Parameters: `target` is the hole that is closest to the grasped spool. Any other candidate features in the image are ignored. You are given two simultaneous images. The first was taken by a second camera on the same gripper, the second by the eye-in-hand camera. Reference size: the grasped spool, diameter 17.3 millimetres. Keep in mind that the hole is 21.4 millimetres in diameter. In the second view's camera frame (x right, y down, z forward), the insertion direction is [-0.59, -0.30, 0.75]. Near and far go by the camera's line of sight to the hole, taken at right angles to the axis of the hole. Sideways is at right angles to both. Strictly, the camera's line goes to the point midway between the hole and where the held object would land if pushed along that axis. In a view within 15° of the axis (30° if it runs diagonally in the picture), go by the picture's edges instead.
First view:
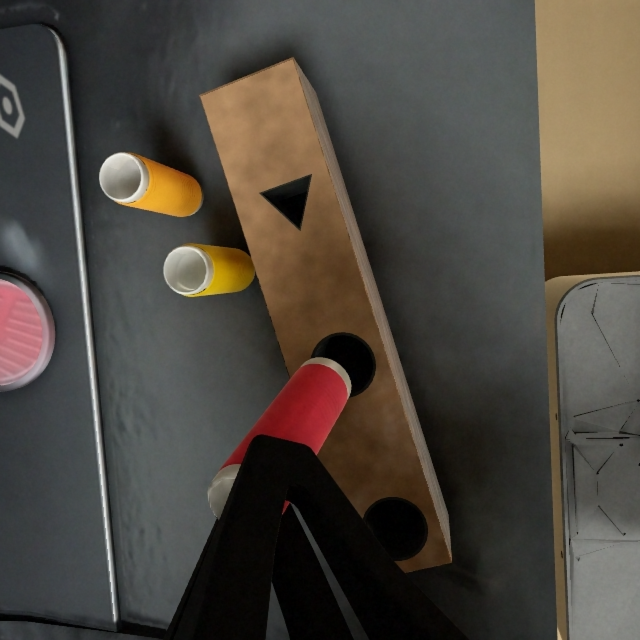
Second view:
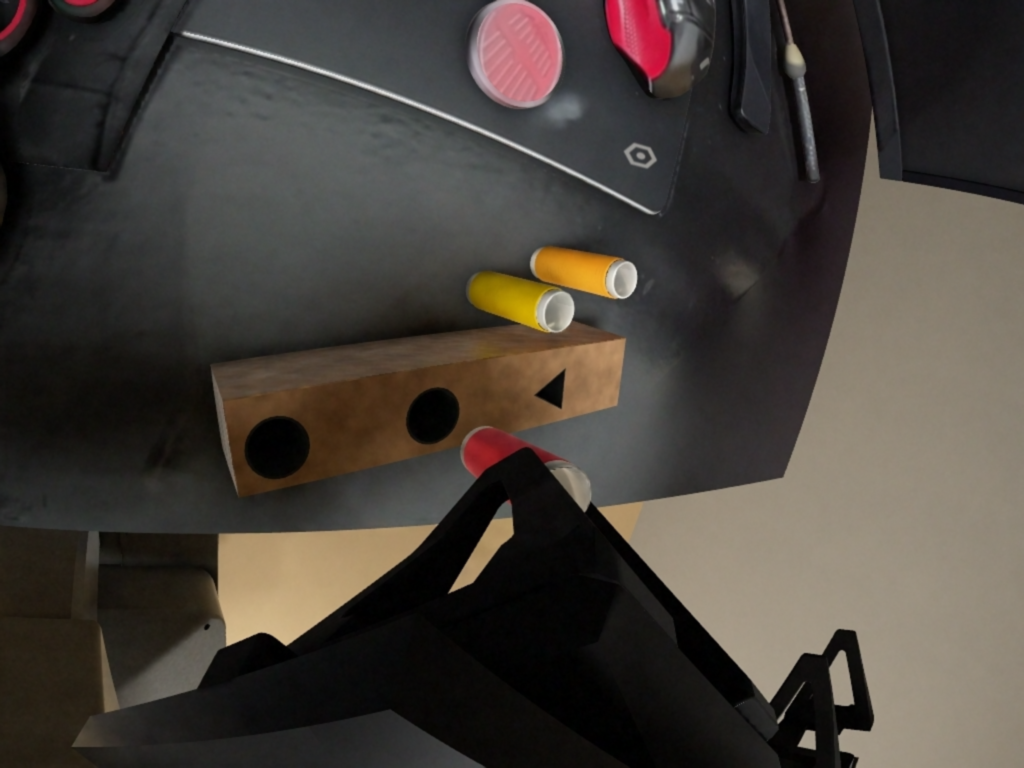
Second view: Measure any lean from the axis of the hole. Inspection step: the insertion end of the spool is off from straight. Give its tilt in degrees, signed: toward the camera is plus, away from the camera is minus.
-21°
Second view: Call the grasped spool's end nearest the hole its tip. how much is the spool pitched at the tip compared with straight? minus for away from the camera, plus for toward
-21°
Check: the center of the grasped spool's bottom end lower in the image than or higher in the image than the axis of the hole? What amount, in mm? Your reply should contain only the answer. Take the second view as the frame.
higher, 0.6 mm
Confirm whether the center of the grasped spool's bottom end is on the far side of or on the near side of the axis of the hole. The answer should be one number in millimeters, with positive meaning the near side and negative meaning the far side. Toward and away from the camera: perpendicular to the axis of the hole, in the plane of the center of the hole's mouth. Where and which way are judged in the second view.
0.0
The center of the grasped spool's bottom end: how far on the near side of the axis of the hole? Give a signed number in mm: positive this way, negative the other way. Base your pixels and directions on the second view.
0.0
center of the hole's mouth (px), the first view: [342, 365]
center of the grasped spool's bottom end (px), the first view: [324, 382]
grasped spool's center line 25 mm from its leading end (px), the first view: [294, 427]
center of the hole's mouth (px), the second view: [433, 416]
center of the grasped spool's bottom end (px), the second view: [484, 450]
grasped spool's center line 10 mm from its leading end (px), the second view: [494, 456]
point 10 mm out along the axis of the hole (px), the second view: [446, 425]
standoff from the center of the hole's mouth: 34.7 mm
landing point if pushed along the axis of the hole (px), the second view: [434, 415]
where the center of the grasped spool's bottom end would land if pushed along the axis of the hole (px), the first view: [341, 364]
